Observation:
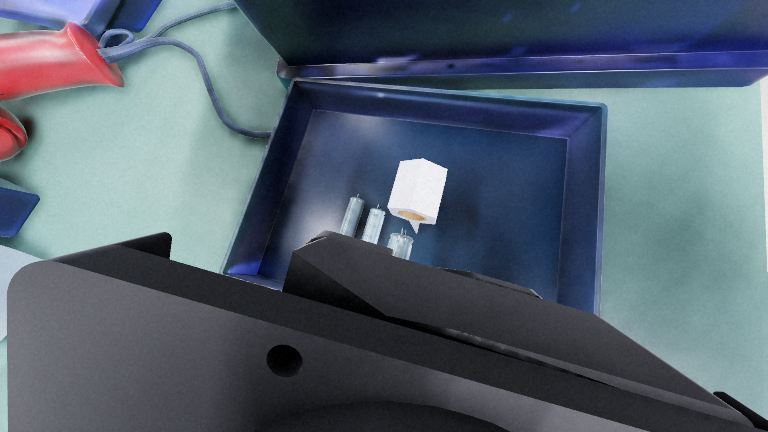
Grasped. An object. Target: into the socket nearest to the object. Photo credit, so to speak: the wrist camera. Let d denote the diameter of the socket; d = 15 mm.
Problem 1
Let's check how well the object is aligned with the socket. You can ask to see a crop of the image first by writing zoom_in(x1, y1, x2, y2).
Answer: zoom_in(360, 180, 460, 280)
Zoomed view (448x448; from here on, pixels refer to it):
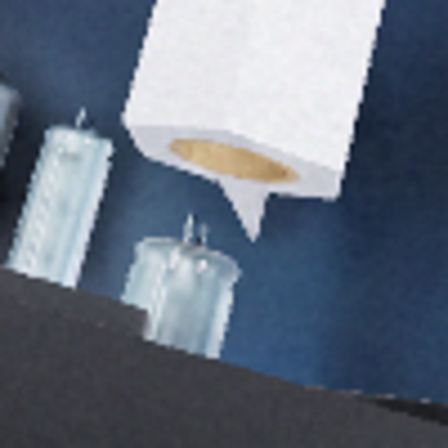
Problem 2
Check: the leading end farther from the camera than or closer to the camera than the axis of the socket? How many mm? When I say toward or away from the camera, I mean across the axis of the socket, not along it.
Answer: Hard to tell from this view: probably between 14.0 mm closer and 2.0 mm closer. I'd look again from closer, or from another side.
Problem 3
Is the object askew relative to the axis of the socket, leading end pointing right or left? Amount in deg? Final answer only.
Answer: 0 degrees
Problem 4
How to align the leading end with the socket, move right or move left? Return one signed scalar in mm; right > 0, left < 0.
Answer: 2.4
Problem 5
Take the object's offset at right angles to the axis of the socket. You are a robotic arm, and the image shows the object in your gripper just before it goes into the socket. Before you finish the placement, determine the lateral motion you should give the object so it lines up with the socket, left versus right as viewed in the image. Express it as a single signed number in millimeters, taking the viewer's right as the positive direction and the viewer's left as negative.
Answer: +2.4 mm
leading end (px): [198, 219]
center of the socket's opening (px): [232, 162]
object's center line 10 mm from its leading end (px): [179, 293]
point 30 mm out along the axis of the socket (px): [175, 380]
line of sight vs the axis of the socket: 77 degrees
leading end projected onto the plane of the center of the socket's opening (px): [216, 151]
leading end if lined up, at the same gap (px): [215, 228]
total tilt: 1 degree
